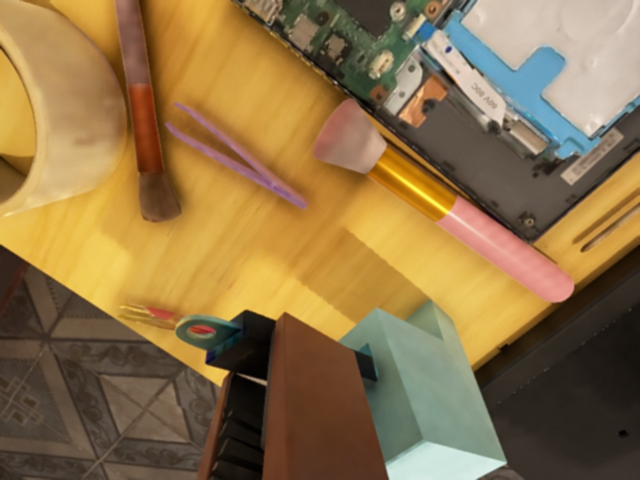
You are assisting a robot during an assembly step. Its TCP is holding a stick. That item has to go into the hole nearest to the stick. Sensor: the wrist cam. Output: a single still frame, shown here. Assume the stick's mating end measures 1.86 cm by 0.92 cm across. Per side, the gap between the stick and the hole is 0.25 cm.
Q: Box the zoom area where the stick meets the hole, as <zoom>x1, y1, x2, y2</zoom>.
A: <zoom>220, 230, 470, 480</zoom>
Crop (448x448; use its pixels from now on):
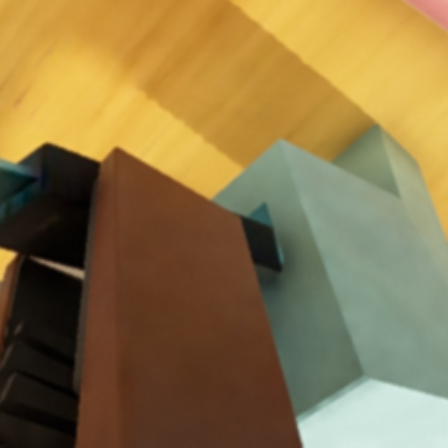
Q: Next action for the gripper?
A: Twist the stick 7° anticlockwise, as seen from its back end. Shift the stick 4 mm further from the camera. Then slide it straight in.
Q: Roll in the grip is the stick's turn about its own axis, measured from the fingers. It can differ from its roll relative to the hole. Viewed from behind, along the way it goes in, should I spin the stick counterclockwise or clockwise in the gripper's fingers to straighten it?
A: counterclockwise
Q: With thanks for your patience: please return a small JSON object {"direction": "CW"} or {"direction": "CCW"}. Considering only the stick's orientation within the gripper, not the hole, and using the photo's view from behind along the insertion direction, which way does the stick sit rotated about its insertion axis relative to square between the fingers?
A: {"direction": "CW"}
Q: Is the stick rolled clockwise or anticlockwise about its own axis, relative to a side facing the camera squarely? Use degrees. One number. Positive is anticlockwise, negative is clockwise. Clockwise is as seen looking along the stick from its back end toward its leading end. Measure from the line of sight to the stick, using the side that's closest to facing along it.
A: 36
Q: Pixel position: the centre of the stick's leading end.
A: (247, 268)
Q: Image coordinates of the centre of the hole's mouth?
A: (235, 261)
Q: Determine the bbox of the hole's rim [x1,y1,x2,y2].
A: [193, 201, 284, 322]
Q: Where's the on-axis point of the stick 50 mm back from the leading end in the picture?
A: (31, 196)
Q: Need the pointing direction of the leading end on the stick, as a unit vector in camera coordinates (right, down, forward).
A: [0.75, 0.43, 0.50]
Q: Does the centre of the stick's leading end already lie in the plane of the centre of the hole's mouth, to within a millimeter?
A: yes
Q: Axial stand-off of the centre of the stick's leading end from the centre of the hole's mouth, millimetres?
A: 0 mm
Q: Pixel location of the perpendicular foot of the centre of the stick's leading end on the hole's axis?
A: (234, 260)
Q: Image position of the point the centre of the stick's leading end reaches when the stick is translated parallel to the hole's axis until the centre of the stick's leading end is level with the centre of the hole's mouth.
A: (248, 269)
